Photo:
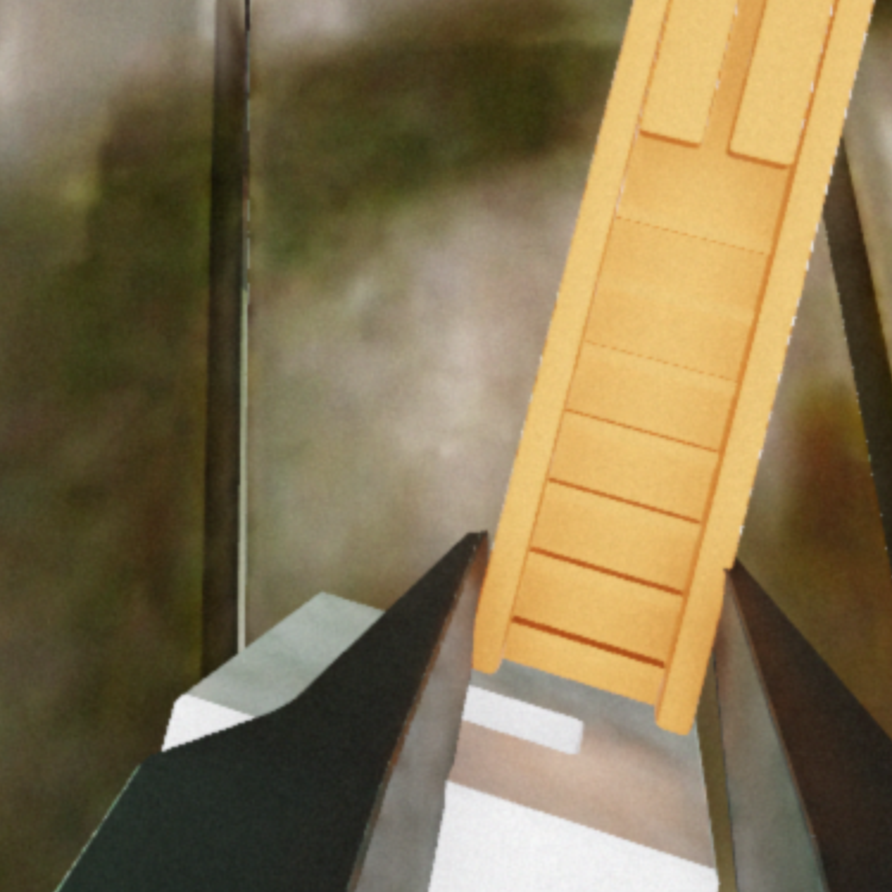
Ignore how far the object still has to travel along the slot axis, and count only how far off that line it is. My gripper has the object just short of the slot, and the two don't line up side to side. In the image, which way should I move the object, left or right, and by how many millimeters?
Left, 8.4 mm
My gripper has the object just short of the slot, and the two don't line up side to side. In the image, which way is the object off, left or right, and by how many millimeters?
Right, 8.4 mm
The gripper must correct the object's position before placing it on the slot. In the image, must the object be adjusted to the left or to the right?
To the left
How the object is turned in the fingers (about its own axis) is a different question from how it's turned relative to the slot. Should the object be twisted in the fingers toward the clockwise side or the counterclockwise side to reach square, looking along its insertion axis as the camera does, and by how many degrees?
the counterclockwise side, 2 degrees
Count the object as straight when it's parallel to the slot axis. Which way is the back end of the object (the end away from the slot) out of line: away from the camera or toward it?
Toward it
